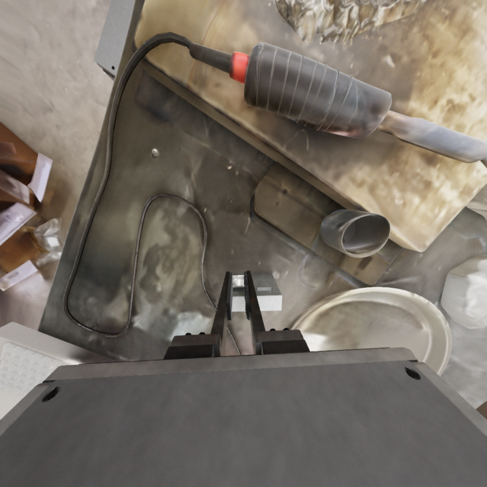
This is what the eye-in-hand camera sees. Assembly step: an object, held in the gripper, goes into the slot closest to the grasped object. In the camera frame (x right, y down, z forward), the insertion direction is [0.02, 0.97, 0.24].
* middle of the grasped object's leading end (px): x=238, y=286
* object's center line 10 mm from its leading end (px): x=238, y=277
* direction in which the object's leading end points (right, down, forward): [0.04, 0.99, -0.11]
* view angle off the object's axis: 79°
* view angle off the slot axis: 59°
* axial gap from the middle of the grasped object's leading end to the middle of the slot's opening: 7.3 mm
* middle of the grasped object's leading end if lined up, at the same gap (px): x=239, y=284
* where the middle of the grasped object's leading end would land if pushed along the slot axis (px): x=238, y=292
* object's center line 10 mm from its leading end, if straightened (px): x=238, y=278
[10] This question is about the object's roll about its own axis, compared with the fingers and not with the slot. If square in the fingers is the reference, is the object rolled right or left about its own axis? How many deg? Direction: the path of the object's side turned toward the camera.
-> Hard to tell from this view: probably between 14° left and 18° right. I'd look again from closer, or from another side.
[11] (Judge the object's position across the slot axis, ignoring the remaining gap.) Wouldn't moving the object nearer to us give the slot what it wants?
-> No
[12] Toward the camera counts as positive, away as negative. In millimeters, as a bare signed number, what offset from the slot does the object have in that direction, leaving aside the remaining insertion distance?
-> 6.3
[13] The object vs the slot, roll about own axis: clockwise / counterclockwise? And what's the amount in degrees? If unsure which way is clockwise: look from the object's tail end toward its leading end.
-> Can't tell exactly from this view: somewhere between 25° clockwise and 7° counterclockwise. I'd look again from closer, or from another side.
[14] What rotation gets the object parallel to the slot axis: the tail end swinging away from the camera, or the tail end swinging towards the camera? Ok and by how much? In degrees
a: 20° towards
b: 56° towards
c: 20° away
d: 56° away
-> a
